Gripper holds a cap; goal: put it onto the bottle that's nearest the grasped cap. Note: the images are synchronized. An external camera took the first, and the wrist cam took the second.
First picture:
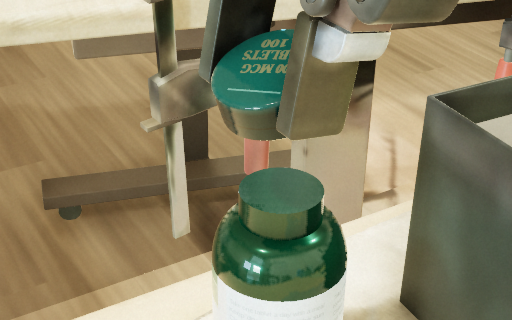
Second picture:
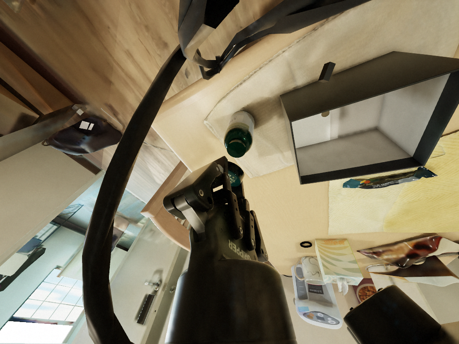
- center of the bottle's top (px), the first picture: (281, 189)
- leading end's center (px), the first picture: (281, 99)
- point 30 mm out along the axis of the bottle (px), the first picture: (283, 114)
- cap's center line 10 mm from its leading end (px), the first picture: (273, 75)
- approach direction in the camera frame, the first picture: [-0.01, 0.86, 0.51]
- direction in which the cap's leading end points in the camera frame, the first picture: [0.27, 0.71, 0.65]
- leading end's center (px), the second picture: (231, 170)
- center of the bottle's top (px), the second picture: (236, 150)
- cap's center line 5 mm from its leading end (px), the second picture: (229, 173)
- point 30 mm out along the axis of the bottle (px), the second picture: (233, 162)
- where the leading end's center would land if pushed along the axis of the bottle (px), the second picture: (234, 154)
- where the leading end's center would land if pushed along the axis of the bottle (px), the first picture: (278, 202)
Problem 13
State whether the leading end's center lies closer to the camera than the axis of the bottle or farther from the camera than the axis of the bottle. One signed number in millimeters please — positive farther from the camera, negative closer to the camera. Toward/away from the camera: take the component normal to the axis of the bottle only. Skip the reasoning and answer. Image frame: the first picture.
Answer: -8.1
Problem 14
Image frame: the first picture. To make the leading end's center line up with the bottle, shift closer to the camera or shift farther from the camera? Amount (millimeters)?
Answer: farther, 8.1 mm
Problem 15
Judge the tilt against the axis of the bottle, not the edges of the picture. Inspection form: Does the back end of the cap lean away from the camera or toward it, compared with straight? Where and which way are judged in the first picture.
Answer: The back end leans 12° toward the camera.
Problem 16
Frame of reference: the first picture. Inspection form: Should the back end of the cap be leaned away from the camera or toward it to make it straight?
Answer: The back end should be leaned 12° away from the camera.
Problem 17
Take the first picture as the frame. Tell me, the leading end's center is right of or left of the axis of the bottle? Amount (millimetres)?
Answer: left, 0.9 mm
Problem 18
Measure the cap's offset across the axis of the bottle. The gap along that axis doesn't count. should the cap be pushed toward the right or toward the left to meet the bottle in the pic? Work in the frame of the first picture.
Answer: toward the right
